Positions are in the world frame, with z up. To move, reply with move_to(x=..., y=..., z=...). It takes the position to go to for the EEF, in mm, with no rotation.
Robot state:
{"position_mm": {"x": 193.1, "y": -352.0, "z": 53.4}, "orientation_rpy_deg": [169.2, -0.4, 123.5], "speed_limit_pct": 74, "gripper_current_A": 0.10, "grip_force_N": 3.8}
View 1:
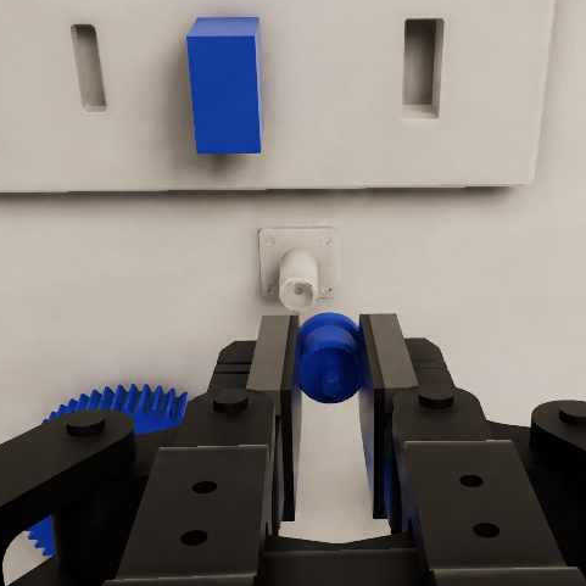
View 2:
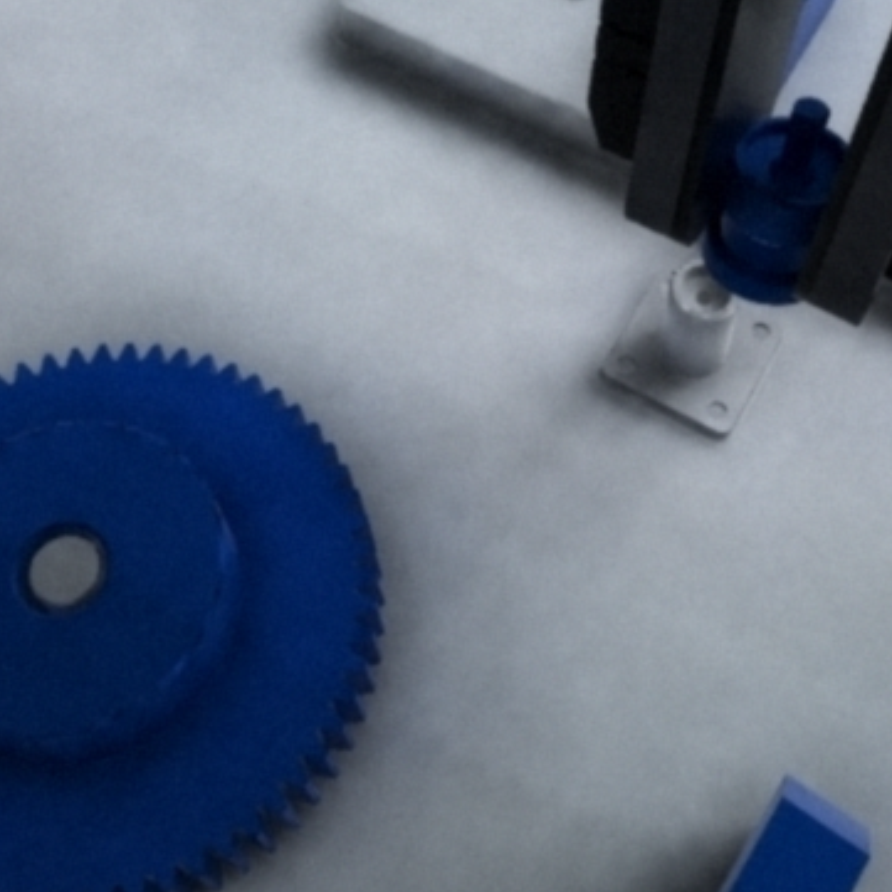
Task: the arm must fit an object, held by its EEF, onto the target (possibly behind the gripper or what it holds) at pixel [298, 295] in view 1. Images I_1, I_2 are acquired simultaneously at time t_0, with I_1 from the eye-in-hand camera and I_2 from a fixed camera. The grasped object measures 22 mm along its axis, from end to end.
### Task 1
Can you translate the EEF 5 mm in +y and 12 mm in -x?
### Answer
move_to(x=181.1, y=-347.0, z=53.4)
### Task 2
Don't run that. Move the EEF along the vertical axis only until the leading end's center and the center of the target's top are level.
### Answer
move_to(x=193.1, y=-352.0, z=37.6)
